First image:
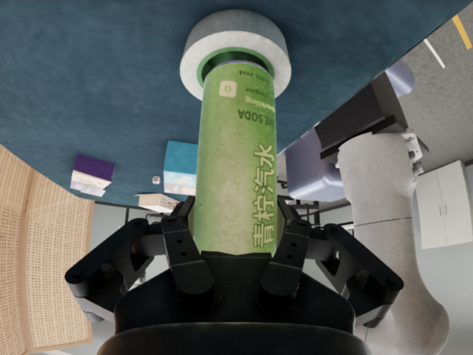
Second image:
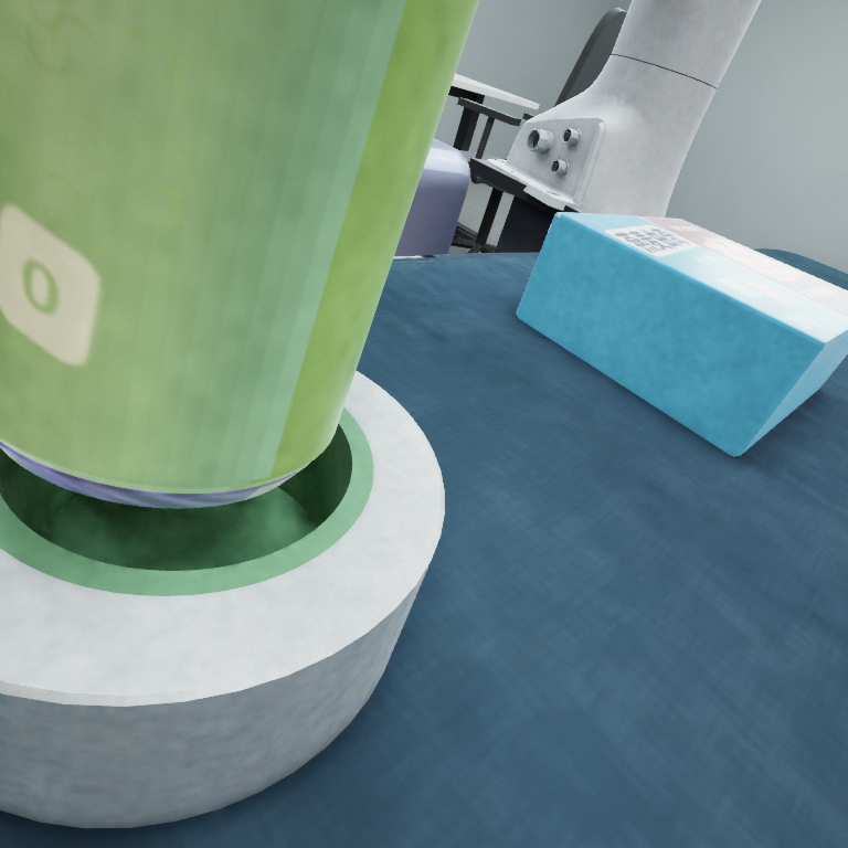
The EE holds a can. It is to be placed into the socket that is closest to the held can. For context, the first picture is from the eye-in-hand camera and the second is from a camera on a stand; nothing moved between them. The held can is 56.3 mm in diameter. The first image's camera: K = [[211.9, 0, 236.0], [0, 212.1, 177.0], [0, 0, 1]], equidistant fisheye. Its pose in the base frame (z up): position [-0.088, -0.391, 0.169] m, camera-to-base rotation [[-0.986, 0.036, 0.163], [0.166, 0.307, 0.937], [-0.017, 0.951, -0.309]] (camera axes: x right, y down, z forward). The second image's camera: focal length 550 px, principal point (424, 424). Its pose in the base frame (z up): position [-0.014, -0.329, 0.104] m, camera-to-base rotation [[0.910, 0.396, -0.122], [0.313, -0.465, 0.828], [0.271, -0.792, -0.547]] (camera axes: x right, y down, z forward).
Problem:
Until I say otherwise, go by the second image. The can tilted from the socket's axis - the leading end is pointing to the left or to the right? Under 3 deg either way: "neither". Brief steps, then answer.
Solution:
Leading end at (165, 417)
50 mm back along its center line: (221, 103)
If it were straight, that would be at (171, 92)
The difference has a component of 51.7 px to the right
At about 8.67 px/mm, that's 51.7 / 8.67 = 6.0 mm
Its back end leans asin(6.0 / 50) = 7° that way, so its leading end points to the left
Answer: left
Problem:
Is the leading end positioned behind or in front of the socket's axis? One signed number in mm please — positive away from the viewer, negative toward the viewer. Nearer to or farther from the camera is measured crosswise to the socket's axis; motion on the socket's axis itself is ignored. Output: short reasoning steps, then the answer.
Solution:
The second image: leading end at (165, 417), socket at (194, 441)
The first image: leading end at (239, 78), socket at (235, 77)
Let g be the gap along the axis, d the offset away from the second image's camera, and s the offset to the right in the second image
s ≈ -4.8 mm
In the second image it looks 3.9 mm out along the axis: 0.77 g + 0.63 d + 0.02 s = 3.9
In the first image it looks 3.1 mm across the axis (right is positive): 0.75 d - 0.67 s = 3.1
Solving: g = 5.3 mm, d = -0.2 mm
Answer: -0.2
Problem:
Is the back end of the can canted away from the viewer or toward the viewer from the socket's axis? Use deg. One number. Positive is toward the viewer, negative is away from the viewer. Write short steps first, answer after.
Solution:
If it were straight, the can would be seen about 53° from end-on
It's seen about 59° from end-on
Its back end leans 59 - 53 = 6° away from the viewer, so its leading end points toward the viewer
Answer: -6
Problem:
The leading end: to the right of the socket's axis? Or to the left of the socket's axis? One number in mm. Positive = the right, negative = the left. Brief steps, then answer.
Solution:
Leading end at (165, 417), socket at (194, 441)
Gap along the axis ≈ 5.2 mm
Pushed straight in, it lands at (165, 441)
Its miss has a component of 29.2 px to the left
Scale that way ≈ 6.09 px/mm
Offset = 29.2 / 6.09 = 4.8 mm
Answer: -4.8
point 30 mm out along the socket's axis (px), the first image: (234, 103)
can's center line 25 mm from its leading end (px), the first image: (238, 104)
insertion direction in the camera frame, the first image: [0.02, -0.95, 0.31]
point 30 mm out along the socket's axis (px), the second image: (203, 288)
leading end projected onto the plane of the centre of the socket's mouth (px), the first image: (239, 74)
